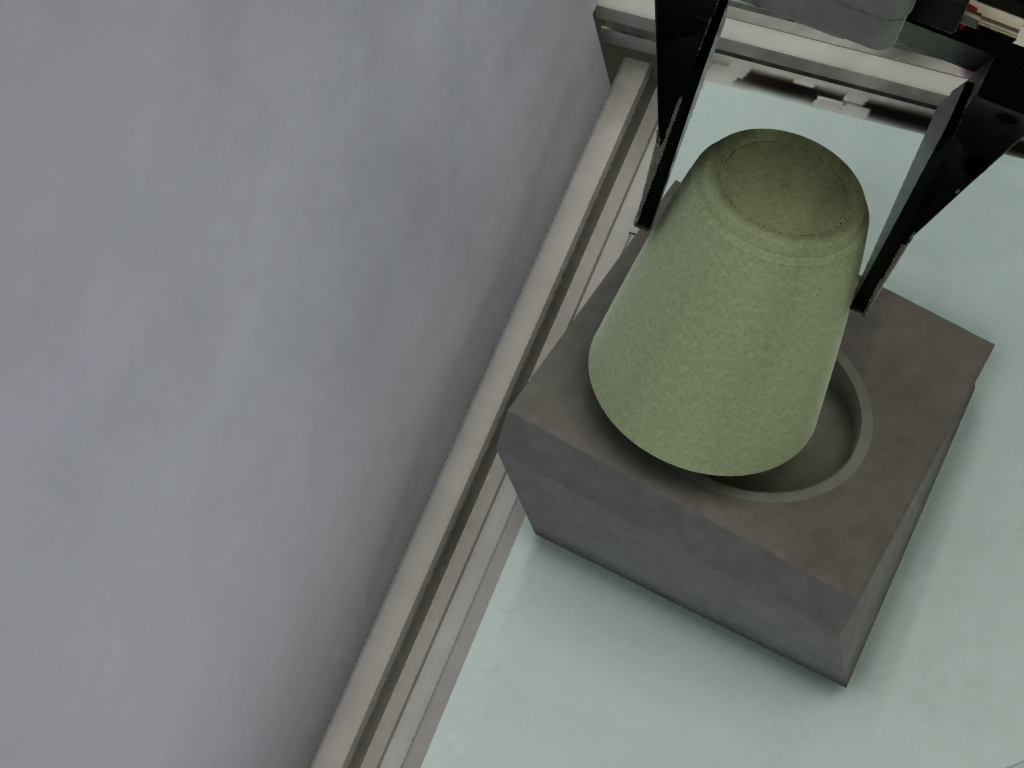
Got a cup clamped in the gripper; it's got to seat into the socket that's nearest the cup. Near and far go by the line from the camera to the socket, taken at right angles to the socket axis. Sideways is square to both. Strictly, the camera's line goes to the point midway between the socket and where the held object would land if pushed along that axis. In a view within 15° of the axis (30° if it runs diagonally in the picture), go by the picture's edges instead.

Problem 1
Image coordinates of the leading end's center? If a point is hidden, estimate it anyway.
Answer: (703, 383)
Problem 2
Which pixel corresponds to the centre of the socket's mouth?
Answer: (748, 397)
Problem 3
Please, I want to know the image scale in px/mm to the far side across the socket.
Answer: 2.1
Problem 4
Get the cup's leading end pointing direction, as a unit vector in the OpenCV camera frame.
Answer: [-0.20, 0.64, 0.74]
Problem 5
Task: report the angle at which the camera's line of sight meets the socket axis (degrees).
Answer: 43 degrees
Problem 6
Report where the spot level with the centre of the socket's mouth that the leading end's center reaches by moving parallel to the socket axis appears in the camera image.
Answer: (695, 404)
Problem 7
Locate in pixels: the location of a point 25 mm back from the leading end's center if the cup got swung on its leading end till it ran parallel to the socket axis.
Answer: (722, 336)
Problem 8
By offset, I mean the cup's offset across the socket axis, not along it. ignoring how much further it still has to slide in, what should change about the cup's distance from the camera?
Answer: make it farther
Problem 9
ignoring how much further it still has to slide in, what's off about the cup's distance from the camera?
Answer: it's too close
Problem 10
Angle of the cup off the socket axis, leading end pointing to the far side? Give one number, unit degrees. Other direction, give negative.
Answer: -2
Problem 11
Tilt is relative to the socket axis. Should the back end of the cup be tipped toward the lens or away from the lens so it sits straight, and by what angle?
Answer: Toward the lens, 2°
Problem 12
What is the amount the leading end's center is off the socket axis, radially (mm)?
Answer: 20.5 mm
